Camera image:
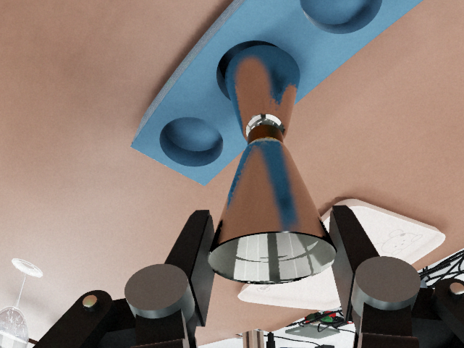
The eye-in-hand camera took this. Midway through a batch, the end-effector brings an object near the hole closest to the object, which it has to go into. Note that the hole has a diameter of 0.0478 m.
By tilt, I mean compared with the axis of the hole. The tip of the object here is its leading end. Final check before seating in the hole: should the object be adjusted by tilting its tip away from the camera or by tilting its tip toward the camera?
It should be adjusted by tilting its tip 4° away from the camera.

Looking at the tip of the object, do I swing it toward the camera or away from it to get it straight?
Away

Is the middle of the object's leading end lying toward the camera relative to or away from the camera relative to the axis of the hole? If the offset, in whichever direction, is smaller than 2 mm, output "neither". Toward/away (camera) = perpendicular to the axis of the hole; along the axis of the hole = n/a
neither

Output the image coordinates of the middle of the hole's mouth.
(255, 76)

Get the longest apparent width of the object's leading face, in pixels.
75 px

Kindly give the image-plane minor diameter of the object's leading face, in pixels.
62 px

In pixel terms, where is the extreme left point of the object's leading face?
(225, 79)

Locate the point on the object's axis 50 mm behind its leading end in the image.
(264, 133)

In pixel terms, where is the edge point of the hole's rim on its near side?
(254, 40)

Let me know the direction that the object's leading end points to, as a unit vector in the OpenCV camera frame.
[-0.09, -0.77, 0.63]

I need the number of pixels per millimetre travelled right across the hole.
1.6

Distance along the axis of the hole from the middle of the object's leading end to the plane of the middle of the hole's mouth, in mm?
3.6 mm

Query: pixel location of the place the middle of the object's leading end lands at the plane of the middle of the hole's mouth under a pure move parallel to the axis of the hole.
(262, 75)

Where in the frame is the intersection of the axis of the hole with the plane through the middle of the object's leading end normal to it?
(255, 78)

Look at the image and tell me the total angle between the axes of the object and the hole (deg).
4°
